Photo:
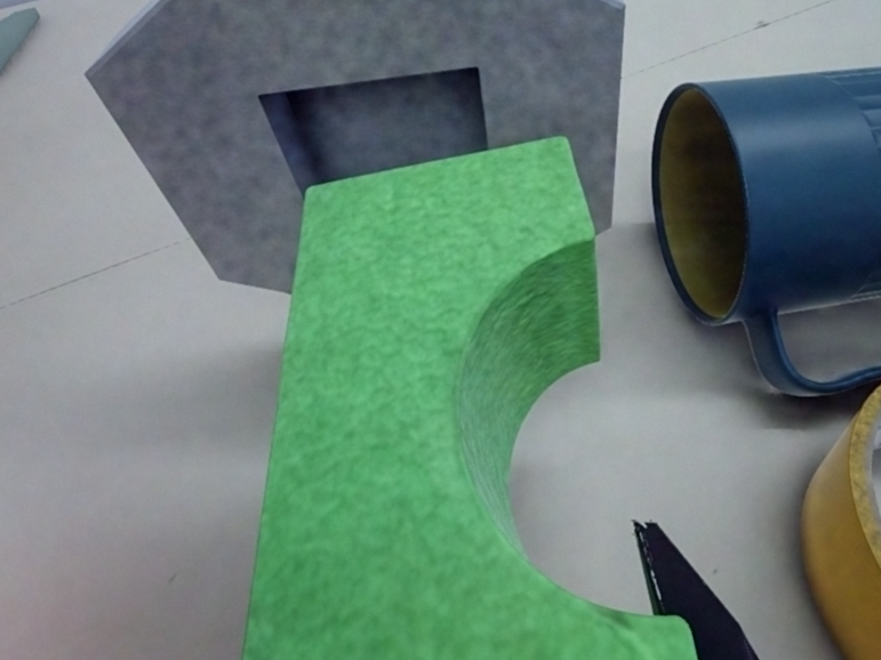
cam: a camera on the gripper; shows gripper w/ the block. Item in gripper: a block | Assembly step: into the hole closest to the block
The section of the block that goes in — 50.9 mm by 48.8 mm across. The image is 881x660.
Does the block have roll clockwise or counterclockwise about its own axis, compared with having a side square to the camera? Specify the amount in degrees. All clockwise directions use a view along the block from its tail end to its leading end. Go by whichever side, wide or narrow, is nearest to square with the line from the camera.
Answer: counterclockwise, 10 degrees

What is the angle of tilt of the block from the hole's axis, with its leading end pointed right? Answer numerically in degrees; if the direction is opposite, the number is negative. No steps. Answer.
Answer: -1
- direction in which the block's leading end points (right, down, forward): [-0.11, -0.78, 0.61]
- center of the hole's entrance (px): (391, 164)
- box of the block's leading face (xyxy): [306, 133, 582, 309]
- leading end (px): (462, 235)
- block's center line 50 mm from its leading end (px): (481, 470)

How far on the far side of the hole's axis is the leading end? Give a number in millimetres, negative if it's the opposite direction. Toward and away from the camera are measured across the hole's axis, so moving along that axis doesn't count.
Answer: -5

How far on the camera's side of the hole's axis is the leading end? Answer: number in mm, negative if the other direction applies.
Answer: 5
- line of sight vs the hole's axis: 37 degrees

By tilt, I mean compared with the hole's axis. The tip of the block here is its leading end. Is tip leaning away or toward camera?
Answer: toward
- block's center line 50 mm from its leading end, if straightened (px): (480, 454)
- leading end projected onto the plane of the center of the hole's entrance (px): (456, 151)

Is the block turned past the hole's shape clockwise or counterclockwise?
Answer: counterclockwise
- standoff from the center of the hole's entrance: 32 mm
